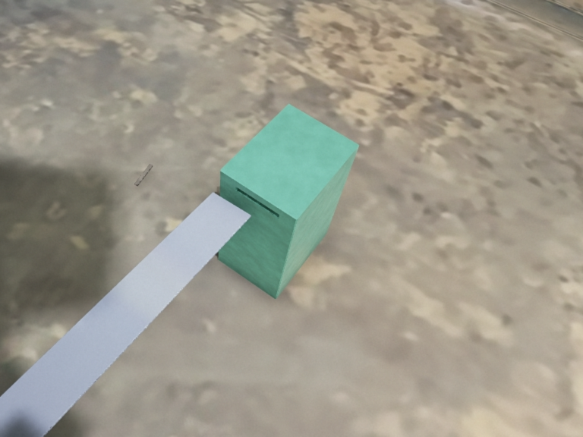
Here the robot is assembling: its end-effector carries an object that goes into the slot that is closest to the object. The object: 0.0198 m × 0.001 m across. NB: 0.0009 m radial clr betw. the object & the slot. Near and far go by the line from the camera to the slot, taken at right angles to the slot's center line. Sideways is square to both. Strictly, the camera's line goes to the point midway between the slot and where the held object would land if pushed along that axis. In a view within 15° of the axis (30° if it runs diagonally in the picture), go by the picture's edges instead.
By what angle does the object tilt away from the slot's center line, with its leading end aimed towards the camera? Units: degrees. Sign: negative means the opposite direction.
1
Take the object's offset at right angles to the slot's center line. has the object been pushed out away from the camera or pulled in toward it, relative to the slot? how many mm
pushed out away from the camera, 7 mm
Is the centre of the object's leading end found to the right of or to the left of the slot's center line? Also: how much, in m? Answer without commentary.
0.007 m left
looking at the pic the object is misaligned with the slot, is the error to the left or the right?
to the left
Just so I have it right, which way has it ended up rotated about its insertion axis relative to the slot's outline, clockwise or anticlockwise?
Anticlockwise
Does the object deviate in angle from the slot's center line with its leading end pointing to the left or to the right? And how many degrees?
1 degree right
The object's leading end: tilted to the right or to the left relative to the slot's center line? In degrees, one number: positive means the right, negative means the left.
1
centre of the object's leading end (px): (231, 204)
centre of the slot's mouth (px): (256, 202)
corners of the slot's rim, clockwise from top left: (235, 186), (279, 214), (278, 218), (235, 190)
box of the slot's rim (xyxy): [235, 186, 279, 218]
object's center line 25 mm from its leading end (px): (190, 245)
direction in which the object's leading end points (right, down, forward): [0.57, -0.65, 0.50]
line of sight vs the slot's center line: 60 degrees
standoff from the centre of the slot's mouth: 0.004 m
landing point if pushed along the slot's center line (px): (238, 197)
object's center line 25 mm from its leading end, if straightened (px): (191, 245)
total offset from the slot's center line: 0.010 m
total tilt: 1 degree
